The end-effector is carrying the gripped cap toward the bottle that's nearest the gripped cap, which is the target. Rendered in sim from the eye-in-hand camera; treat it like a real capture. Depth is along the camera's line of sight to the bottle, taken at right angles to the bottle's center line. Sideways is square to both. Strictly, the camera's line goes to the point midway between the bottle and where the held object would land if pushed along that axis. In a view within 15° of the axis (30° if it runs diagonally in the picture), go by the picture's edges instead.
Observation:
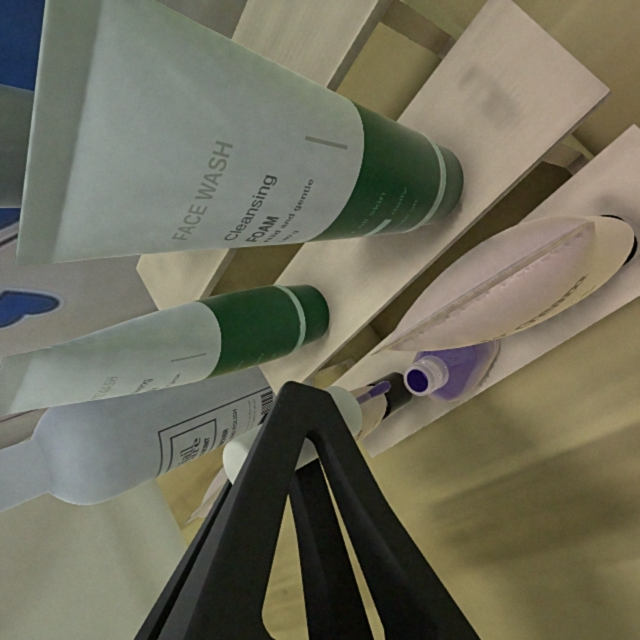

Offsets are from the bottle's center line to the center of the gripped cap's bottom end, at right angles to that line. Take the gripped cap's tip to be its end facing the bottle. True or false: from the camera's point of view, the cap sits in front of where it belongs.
False
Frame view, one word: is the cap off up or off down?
up
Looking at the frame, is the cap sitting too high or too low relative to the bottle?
Too high
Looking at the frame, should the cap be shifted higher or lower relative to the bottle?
Lower
